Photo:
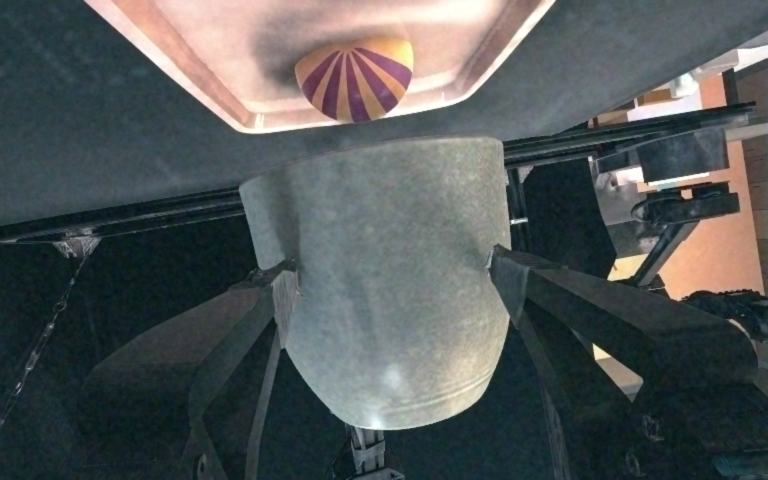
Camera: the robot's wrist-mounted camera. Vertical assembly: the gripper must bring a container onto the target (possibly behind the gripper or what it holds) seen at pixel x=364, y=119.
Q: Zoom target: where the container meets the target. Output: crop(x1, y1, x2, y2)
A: crop(110, 10, 490, 390)
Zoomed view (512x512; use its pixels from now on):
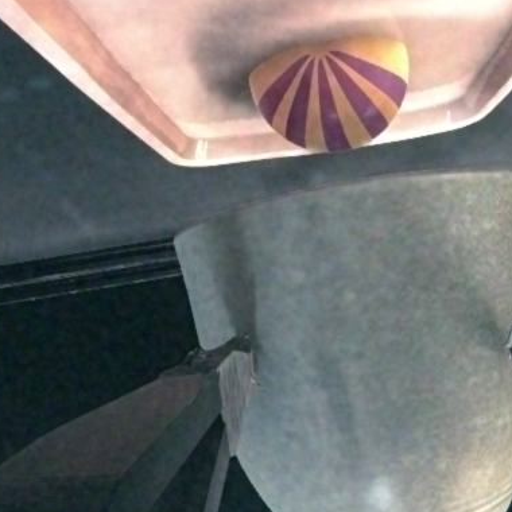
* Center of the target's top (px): (342, 147)
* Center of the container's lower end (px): (353, 213)
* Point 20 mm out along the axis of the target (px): (352, 202)
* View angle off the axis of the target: 75 degrees
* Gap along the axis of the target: 23.7 mm
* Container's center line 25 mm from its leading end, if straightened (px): (365, 281)
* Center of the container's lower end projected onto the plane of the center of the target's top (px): (342, 148)

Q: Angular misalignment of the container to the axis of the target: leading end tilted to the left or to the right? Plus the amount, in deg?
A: 0 degrees

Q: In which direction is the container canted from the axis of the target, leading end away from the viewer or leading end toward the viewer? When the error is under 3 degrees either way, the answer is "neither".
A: neither

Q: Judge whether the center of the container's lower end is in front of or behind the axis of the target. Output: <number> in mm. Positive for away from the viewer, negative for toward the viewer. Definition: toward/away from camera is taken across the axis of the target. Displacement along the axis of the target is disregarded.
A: 1.6
